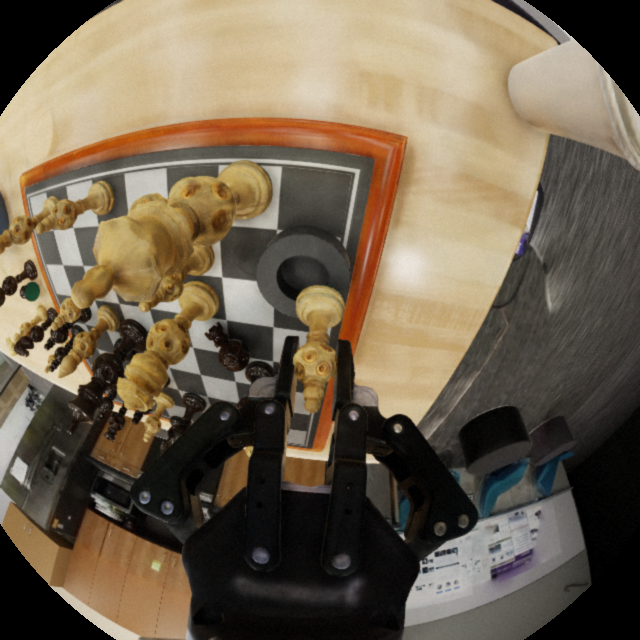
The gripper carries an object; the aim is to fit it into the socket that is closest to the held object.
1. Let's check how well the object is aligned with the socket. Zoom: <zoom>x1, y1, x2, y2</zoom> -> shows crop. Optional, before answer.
<zoom>170, 210, 410, 450</zoom>
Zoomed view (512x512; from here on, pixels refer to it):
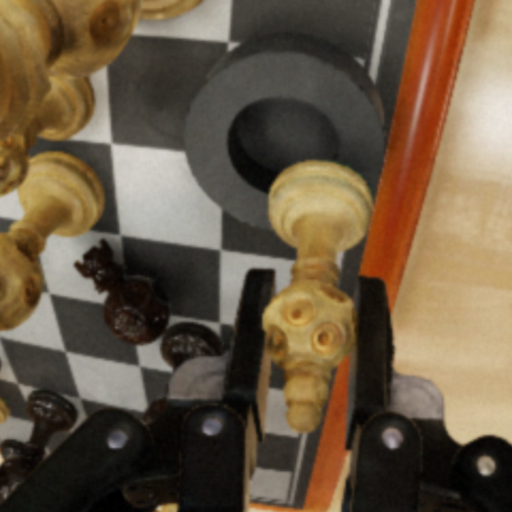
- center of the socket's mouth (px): x=282, y=150
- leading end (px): x=320, y=199
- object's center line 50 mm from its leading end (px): x=308, y=354
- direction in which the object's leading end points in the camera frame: [0.05, -0.72, 0.70]
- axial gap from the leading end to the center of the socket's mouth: 9.7 mm
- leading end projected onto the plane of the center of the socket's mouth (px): x=322, y=180
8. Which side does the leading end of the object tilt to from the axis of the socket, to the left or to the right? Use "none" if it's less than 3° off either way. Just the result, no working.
none
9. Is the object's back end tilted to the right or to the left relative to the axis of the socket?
right
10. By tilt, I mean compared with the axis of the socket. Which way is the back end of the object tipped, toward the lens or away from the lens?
Away from the lens
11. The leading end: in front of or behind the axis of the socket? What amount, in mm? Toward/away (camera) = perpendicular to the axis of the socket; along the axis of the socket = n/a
behind, 7.9 mm
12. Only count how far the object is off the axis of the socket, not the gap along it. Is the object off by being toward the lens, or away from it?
Away from the lens, 7.9 mm.
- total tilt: 9°
